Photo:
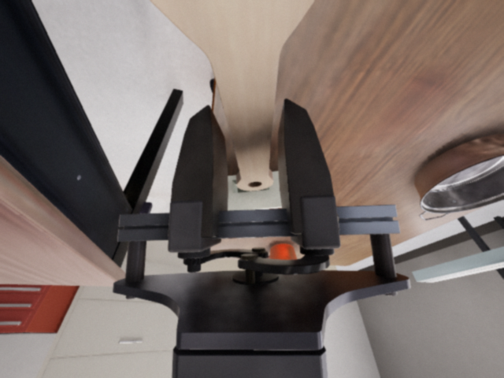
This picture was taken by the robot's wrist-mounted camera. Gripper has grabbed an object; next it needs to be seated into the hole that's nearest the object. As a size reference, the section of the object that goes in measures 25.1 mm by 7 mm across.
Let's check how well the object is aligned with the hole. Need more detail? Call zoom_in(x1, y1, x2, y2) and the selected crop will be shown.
zoom_in(190, 90, 320, 220)
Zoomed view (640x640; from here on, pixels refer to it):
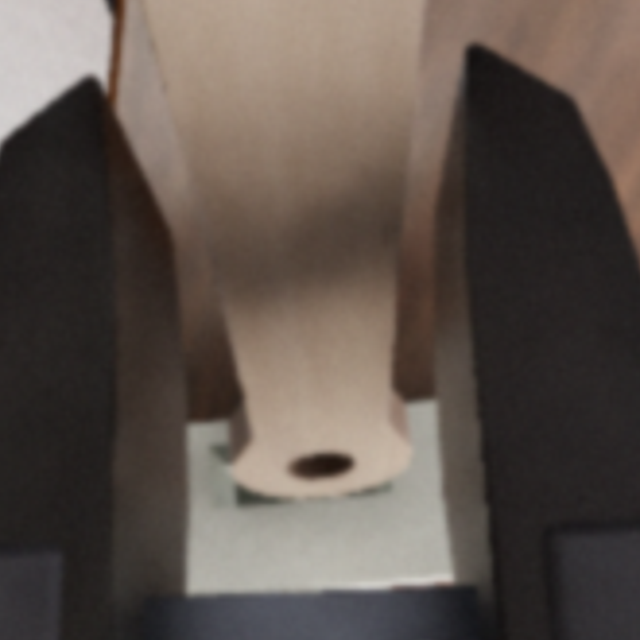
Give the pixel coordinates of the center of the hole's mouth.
(299, 468)
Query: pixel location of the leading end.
(322, 476)
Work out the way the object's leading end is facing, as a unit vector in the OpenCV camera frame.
[0.05, 0.34, 0.94]
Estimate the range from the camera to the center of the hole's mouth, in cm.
14.6 cm
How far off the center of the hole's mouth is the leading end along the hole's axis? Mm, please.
Hard to tell when looking along the axis: about 0 to 10 mm. A side view would help.
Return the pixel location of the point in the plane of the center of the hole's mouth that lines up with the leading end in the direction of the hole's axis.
(323, 480)
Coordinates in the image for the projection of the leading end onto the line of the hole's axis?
(298, 464)
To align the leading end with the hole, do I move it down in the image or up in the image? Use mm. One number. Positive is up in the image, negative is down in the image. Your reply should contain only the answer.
2
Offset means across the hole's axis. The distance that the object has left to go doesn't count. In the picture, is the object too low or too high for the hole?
It's too low in the picture.
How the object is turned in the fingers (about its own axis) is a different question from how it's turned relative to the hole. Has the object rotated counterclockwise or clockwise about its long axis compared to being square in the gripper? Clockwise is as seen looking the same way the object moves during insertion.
counterclockwise
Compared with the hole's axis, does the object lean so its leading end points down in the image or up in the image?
down
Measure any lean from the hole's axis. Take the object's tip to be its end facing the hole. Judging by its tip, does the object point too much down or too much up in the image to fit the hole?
down
